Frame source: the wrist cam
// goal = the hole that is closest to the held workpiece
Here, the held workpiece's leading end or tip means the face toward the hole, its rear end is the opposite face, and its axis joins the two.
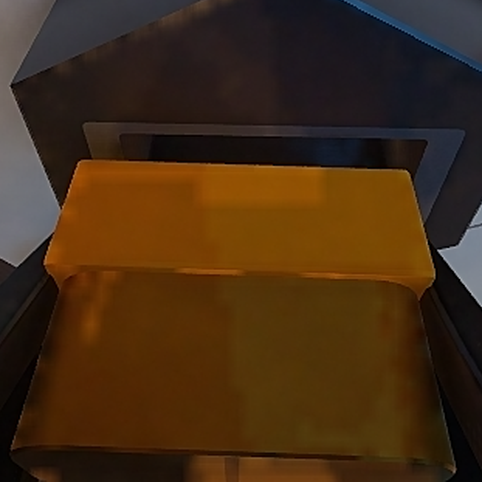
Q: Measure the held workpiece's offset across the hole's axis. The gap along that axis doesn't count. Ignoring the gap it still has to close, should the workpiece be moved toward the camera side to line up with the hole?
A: No
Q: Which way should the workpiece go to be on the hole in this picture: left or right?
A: right
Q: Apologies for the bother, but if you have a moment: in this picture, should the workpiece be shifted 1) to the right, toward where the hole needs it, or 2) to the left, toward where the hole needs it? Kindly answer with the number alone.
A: 1
